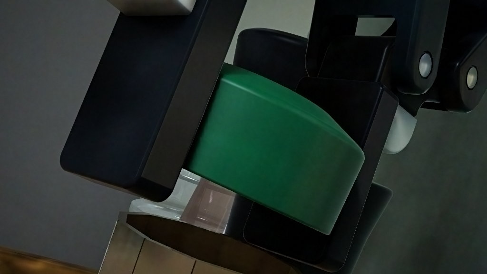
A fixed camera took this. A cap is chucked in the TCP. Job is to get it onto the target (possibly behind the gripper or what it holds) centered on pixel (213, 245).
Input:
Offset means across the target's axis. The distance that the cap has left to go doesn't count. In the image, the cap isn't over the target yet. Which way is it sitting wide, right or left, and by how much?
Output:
Left, 2 mm

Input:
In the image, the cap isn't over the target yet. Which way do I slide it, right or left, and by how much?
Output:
Right, 2 mm

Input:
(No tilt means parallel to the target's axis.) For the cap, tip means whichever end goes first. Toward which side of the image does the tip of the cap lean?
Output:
Left

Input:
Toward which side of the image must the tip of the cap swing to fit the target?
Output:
Right

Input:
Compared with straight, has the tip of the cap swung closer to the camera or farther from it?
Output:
closer

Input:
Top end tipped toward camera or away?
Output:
away

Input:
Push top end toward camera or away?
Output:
toward
